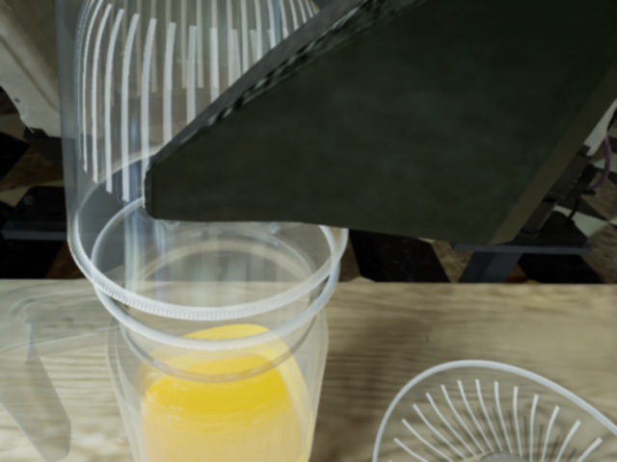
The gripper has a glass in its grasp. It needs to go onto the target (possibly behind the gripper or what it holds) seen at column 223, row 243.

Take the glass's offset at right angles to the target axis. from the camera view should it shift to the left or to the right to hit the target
to the right

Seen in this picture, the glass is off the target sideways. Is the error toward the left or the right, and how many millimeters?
Toward the left, 1.7 mm

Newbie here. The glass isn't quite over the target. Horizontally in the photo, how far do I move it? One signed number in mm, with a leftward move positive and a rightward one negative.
-1.7 mm

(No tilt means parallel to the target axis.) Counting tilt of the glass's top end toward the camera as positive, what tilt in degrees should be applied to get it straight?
-2°

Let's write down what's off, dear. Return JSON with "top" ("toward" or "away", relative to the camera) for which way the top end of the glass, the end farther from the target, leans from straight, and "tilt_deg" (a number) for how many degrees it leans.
{"top": "toward", "tilt_deg": 2}

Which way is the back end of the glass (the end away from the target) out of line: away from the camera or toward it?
Toward it

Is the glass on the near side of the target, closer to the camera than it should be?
No

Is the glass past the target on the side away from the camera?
Yes
